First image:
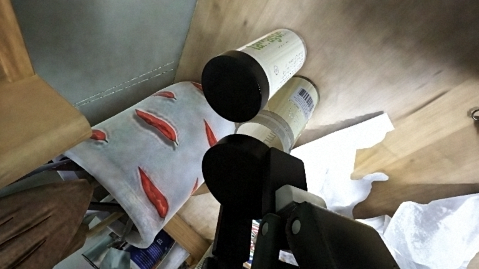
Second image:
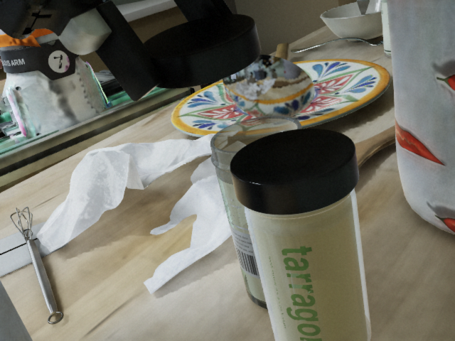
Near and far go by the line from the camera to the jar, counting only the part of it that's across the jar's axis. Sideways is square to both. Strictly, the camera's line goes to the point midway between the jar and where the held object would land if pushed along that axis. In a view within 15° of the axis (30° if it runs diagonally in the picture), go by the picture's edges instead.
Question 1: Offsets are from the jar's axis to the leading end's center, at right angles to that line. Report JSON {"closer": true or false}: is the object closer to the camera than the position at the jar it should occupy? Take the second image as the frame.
{"closer": true}
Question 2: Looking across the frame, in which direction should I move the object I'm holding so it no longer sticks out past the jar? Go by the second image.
To the right.
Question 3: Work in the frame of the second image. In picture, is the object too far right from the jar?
No
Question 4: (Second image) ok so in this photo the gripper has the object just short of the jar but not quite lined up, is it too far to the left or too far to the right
too far to the left
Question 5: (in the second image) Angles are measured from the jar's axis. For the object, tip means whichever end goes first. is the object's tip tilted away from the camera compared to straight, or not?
yes
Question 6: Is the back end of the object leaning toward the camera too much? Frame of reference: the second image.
Yes
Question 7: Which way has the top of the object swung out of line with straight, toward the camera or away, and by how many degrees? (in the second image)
Toward the camera, 7°
